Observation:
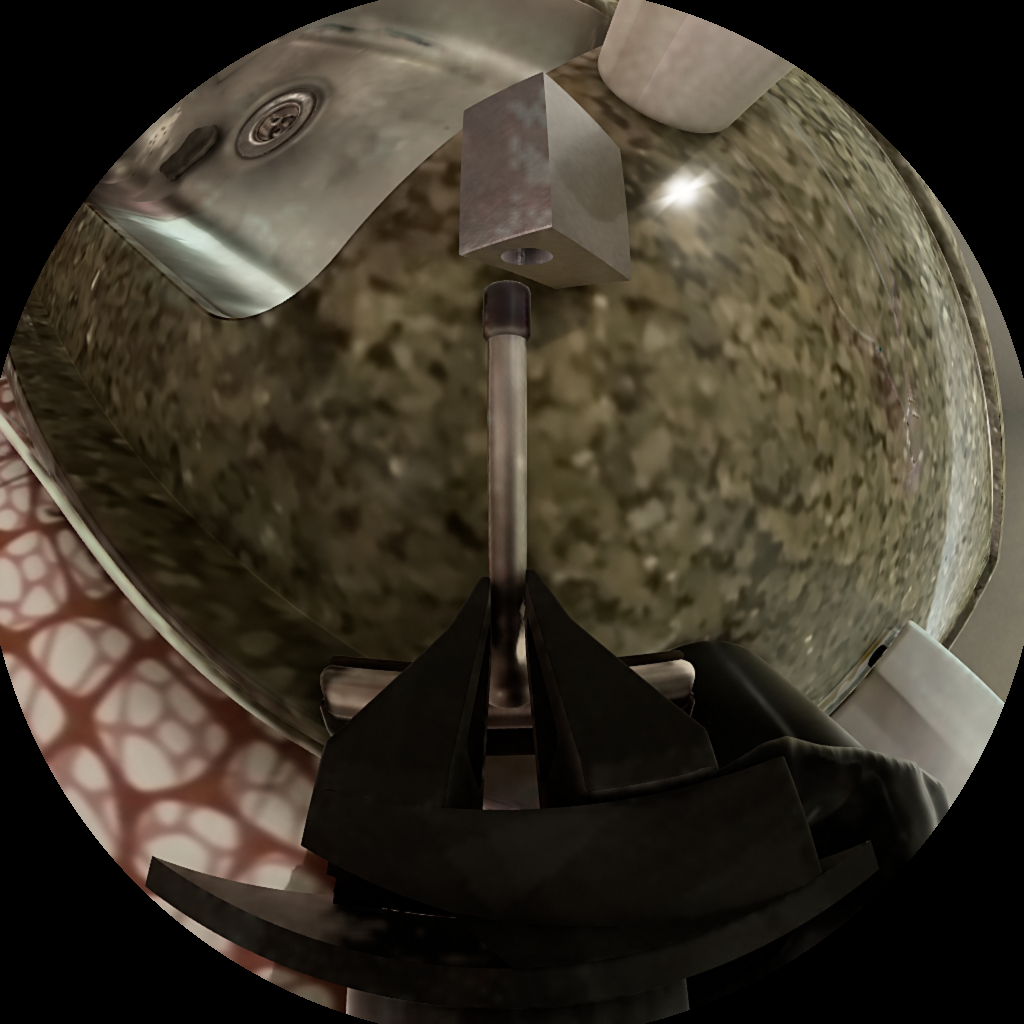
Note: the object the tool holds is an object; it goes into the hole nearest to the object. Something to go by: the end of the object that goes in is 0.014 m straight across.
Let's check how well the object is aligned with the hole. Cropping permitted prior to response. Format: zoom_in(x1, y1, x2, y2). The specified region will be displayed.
zoom_in(350, 190, 650, 490)
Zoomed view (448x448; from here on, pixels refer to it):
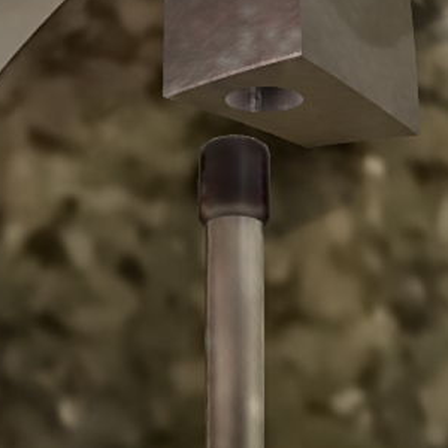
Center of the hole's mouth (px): (264, 99)

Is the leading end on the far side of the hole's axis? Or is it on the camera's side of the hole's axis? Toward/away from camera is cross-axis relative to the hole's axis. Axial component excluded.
Far side

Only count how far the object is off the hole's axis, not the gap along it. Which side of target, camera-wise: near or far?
Far.

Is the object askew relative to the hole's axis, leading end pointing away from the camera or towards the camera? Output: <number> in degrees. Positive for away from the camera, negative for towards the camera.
+12

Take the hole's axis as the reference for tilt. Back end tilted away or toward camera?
toward
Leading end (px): (234, 148)
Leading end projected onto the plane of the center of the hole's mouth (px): (233, 108)
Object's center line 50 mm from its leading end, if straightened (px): (236, 388)
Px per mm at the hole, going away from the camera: 1.7
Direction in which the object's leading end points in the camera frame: [0.00, -0.99, -0.13]
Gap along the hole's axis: 9.0 mm
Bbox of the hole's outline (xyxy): [225, 86, 302, 111]
